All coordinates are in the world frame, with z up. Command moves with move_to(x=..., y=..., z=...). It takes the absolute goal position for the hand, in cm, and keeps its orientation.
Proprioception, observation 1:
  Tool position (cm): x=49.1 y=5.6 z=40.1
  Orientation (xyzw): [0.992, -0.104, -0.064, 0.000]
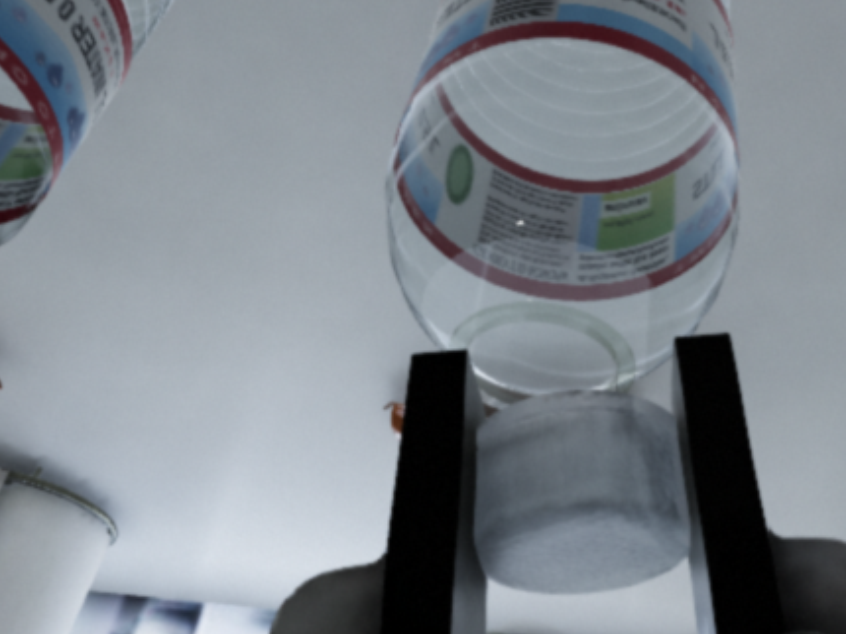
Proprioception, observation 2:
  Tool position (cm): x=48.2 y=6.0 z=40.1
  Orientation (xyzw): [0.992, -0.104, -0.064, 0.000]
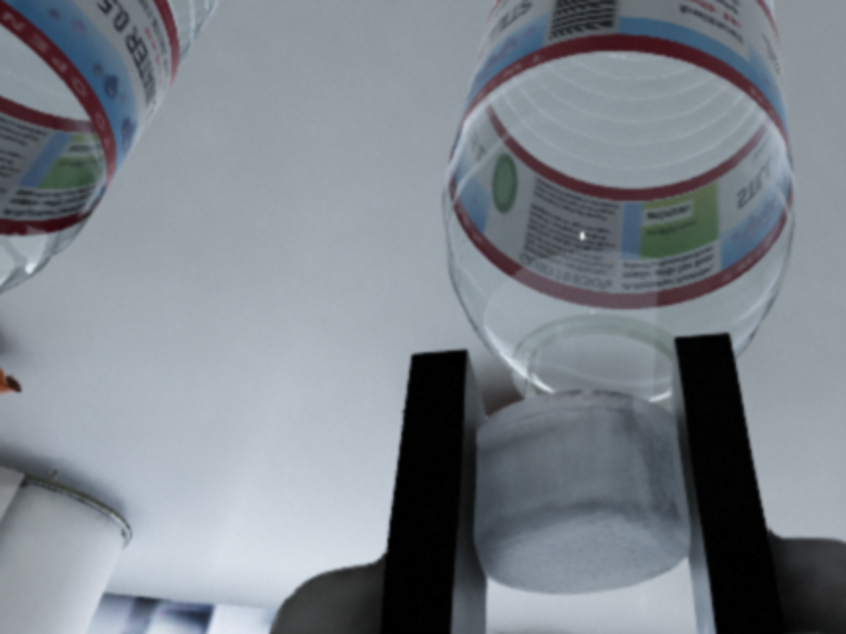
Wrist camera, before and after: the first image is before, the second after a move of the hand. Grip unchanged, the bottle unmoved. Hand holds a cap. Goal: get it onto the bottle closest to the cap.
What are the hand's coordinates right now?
x=48.2 y=6.0 z=40.1
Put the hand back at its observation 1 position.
move_to(x=49.1, y=5.6, z=40.1)
